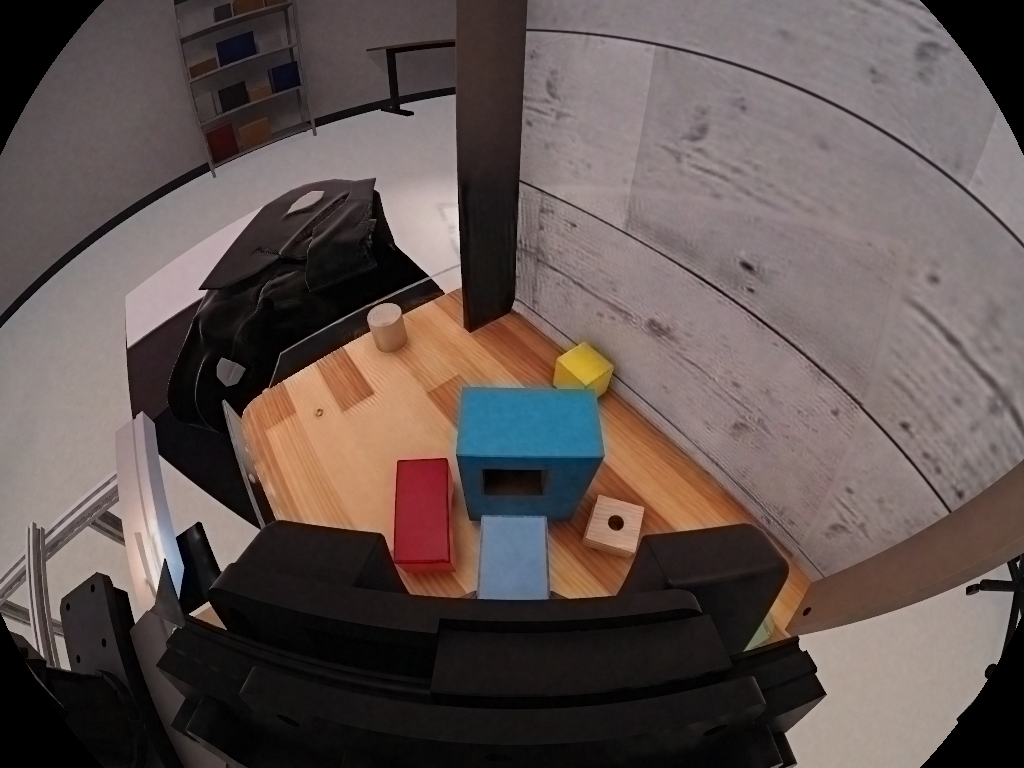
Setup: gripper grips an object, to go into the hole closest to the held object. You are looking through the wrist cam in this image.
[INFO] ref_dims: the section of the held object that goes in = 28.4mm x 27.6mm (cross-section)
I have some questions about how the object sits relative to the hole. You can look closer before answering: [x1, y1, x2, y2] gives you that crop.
[440, 410, 660, 630]
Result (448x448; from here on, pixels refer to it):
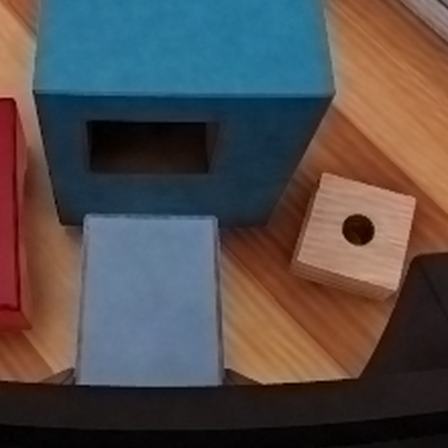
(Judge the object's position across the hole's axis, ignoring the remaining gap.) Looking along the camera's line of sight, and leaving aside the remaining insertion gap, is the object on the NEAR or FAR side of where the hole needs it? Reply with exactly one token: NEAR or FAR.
FAR
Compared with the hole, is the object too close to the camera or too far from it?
Too far
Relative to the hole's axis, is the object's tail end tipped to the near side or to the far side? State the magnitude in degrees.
near side, 13°
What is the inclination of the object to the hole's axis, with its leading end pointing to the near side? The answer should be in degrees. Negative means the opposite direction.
-13
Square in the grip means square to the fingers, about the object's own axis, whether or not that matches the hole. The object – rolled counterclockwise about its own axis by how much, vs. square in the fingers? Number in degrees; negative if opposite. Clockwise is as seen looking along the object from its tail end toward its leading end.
-1
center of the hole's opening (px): (151, 149)
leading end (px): (149, 244)
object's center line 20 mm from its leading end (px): (149, 325)
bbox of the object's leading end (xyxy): [84, 210, 218, 272]
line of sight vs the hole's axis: 66°
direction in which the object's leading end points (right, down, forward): [0.01, -0.63, 0.77]
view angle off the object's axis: 61°
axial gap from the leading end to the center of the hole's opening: 20.4 mm
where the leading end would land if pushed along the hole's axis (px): (150, 160)
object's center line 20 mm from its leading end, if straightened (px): (149, 331)
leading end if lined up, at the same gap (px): (151, 235)
